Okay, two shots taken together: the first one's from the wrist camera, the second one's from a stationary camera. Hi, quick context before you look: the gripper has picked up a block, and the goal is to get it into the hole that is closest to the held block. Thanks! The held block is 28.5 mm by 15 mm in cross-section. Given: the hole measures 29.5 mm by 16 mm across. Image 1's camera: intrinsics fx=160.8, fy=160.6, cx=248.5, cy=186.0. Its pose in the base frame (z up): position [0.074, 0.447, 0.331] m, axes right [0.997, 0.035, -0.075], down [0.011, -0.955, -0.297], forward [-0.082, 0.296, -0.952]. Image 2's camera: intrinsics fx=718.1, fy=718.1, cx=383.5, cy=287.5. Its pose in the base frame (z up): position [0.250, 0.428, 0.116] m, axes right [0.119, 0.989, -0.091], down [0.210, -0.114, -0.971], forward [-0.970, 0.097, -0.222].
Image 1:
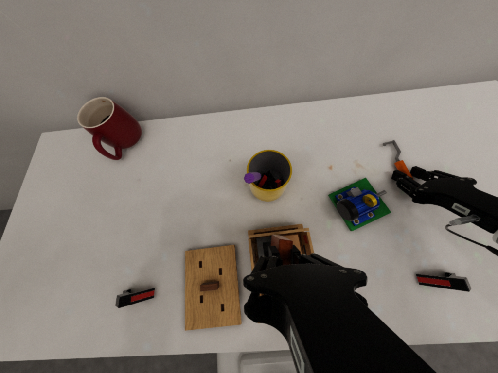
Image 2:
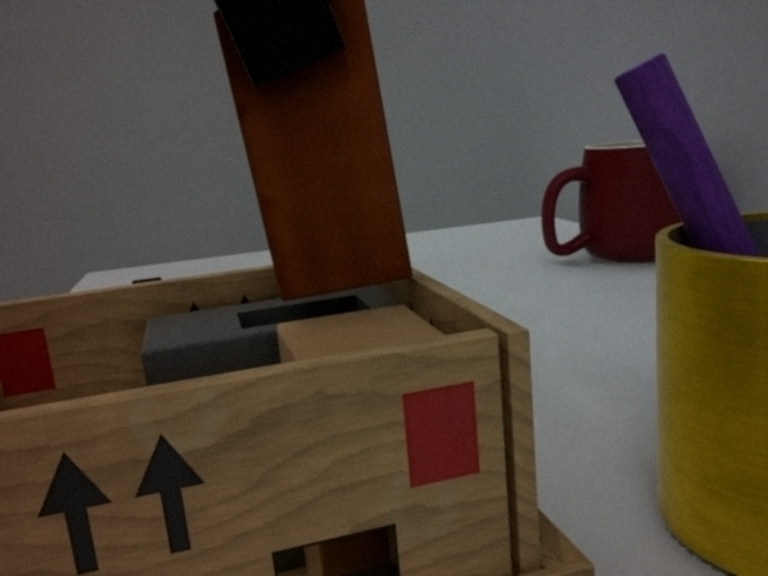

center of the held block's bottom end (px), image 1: [275, 245]
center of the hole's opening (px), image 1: [269, 252]
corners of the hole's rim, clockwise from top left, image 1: [262, 242], [273, 241], [276, 262], [265, 264]
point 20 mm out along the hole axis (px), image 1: [270, 253]
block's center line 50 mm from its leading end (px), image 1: [283, 252]
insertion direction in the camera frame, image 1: [0.07, 0.30, 0.95]
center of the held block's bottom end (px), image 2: [347, 280]
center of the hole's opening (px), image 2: [302, 310]
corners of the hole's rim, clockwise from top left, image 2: [236, 312], [355, 294], [371, 308], [241, 329]
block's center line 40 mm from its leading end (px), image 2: [309, 96]
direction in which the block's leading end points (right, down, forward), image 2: [0.18, 0.93, 0.31]
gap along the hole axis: 0.79 cm
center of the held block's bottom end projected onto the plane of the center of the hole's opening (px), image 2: [351, 314]
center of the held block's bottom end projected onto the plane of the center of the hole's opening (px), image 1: [275, 244]

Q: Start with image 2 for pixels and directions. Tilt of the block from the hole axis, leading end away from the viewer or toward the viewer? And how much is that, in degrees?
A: away, 5.0°

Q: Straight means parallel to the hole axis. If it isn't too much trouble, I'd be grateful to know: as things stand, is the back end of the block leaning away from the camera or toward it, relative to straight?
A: Toward

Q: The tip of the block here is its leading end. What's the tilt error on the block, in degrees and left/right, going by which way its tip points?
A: 5.6° right

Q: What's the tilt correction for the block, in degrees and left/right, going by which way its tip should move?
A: 5.6° left

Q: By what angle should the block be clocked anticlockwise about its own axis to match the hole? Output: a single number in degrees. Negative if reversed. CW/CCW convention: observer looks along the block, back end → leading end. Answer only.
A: 14.1

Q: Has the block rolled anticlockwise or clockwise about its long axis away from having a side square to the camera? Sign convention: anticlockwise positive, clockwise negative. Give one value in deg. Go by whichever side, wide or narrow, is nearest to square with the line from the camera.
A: -4.0

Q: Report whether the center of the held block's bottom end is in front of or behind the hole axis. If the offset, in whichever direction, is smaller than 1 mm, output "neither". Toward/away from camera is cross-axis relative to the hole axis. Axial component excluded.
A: in front

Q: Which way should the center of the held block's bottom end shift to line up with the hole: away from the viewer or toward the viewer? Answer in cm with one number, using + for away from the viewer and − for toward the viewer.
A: 0.89

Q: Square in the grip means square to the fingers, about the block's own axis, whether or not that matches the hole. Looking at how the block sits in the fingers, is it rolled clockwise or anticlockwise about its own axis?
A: clockwise
